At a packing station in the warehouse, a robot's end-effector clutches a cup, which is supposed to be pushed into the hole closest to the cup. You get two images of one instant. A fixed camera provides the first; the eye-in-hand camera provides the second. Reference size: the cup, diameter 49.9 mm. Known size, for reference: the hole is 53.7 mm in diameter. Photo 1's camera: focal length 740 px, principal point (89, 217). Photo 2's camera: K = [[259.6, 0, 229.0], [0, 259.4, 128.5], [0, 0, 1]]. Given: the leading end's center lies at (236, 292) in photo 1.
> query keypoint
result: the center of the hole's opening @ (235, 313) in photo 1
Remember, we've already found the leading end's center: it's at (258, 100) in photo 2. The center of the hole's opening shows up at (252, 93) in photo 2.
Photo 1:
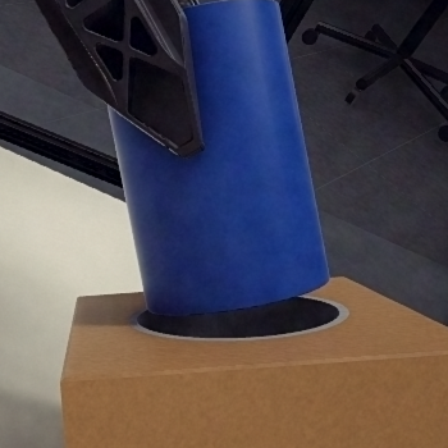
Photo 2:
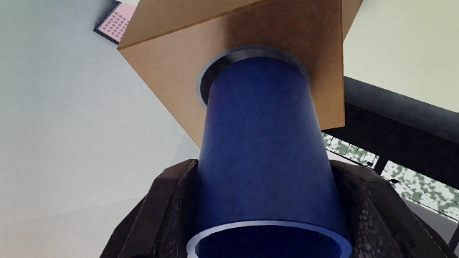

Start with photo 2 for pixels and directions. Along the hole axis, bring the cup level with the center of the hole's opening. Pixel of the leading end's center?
(258, 93)

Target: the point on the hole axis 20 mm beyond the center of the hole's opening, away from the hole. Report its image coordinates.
(252, 123)

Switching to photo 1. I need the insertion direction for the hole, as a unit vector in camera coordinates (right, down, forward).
[0.08, 0.99, 0.08]

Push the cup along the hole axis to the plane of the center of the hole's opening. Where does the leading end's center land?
(237, 311)

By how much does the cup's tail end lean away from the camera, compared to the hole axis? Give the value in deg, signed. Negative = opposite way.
+1

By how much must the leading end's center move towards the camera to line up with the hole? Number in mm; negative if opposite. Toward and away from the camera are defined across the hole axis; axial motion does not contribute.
+3

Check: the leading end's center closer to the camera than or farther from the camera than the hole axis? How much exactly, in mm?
farther, 3 mm

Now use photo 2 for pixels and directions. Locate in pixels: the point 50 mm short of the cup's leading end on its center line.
(262, 187)

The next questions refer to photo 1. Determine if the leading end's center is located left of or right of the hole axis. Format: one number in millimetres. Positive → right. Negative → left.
+1

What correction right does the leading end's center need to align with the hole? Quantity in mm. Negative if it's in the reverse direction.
-1

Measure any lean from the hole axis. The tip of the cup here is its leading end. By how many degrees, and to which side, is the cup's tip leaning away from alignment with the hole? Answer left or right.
7 degrees, right

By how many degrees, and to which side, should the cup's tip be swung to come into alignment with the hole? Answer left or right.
7 degrees, left

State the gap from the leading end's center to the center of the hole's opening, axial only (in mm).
5 mm

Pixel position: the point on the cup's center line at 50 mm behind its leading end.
(202, 114)

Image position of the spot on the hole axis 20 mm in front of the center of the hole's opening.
(230, 240)
